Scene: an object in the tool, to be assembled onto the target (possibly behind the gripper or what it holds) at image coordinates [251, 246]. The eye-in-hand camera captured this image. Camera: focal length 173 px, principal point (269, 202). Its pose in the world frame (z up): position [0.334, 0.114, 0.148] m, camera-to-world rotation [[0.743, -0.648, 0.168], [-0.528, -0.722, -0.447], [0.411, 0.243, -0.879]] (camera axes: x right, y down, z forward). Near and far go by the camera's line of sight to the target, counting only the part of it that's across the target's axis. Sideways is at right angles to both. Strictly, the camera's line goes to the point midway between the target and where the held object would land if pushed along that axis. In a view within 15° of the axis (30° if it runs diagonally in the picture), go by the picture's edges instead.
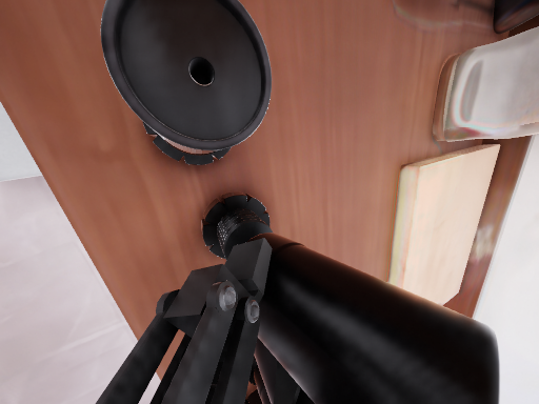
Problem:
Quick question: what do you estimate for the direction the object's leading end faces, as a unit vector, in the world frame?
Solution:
[-0.27, 0.09, -0.96]

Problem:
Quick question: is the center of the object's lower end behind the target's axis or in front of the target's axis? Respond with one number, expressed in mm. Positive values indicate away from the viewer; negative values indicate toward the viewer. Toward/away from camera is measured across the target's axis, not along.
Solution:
0

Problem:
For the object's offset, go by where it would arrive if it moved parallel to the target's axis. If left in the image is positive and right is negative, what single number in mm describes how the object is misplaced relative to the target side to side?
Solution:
+3 mm

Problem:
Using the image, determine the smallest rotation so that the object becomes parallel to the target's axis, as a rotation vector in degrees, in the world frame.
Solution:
[-5, -16, 0]

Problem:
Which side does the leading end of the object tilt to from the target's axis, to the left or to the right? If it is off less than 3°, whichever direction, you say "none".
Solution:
left

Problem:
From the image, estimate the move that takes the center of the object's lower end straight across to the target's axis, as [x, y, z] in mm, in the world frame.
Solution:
[2.9, 0.0, 0.0]
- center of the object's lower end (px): (261, 271)
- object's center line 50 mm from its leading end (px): (356, 339)
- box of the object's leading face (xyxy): [223, 232, 289, 312]
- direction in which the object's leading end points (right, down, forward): [-0.64, -0.12, 0.76]
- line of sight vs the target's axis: 34°
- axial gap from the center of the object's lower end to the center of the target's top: 25 mm
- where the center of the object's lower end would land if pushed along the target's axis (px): (247, 249)
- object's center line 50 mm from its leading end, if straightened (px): (327, 377)
